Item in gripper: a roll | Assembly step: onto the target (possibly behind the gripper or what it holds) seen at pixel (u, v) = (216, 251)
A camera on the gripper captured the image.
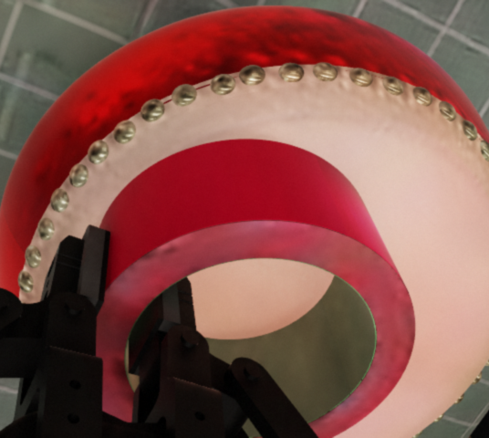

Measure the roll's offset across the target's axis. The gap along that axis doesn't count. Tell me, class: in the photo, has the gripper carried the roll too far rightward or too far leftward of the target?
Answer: It has carried it too far rightward.

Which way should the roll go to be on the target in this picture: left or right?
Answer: left

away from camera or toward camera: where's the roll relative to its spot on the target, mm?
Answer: away from camera, 1.4 mm

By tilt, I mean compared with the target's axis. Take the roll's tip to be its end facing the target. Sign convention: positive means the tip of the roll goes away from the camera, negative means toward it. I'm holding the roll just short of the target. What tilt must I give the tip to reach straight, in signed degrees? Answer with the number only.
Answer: 7

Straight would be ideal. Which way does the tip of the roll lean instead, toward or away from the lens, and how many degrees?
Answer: Toward the lens, 7°

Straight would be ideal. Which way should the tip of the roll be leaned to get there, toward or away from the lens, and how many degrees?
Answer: Away from the lens, 7°

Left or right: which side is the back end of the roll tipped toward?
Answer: Left

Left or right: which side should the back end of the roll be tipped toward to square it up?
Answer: Right
